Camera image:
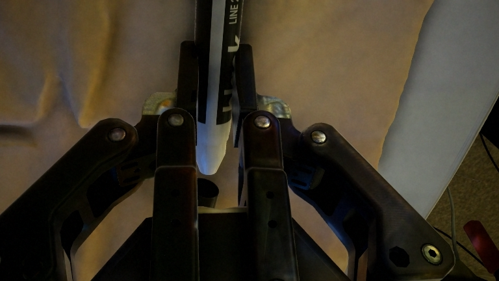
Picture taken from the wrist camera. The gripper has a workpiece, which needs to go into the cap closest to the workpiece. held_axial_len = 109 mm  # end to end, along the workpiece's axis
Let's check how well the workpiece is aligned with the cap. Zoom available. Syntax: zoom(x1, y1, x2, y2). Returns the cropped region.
zoom(150, 60, 310, 220)
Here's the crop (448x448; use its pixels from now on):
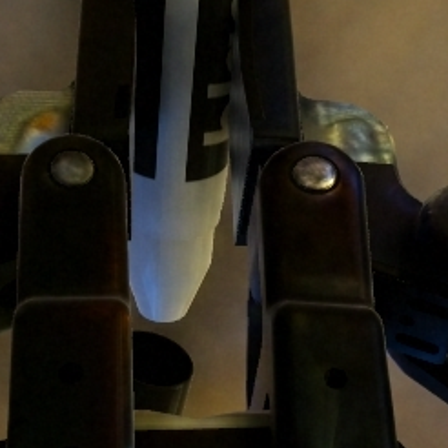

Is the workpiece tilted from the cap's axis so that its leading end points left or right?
Right

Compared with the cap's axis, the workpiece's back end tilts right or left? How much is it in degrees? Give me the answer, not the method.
13° left

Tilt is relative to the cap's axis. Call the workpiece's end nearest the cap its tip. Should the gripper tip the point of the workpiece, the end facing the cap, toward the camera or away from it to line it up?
Toward the camera

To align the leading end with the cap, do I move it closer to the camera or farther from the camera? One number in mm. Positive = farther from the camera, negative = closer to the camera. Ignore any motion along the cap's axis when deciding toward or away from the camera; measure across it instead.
6.1
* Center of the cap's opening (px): (151, 358)
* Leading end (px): (162, 307)
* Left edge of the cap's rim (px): (110, 344)
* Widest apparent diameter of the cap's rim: 84 px
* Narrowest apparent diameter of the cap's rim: 49 px
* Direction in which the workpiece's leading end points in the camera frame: [-0.11, 0.85, 0.52]
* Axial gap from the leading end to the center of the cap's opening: 14.7 mm
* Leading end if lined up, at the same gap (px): (175, 290)
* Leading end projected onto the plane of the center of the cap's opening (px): (138, 376)
